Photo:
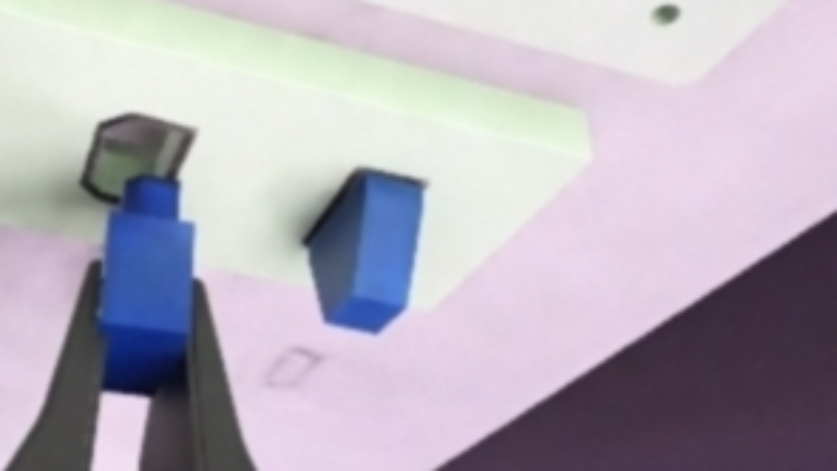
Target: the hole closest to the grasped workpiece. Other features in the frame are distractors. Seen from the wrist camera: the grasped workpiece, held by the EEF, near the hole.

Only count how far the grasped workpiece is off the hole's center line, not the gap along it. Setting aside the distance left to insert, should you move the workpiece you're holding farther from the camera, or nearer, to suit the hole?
Nearer

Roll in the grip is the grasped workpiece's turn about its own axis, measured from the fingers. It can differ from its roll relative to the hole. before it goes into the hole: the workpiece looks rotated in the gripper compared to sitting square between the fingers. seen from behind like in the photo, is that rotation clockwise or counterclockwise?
counterclockwise

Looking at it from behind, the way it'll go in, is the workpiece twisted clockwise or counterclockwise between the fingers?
counterclockwise

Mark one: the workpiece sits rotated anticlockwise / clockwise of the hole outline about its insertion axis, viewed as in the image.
anticlockwise

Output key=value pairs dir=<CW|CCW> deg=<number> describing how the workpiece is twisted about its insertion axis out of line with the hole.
dir=CCW deg=6

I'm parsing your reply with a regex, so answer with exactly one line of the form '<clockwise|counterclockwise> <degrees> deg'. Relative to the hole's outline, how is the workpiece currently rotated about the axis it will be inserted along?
counterclockwise 6 deg

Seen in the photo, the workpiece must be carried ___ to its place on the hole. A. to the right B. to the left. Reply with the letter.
B

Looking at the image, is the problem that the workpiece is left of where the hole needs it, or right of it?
It's right of it.
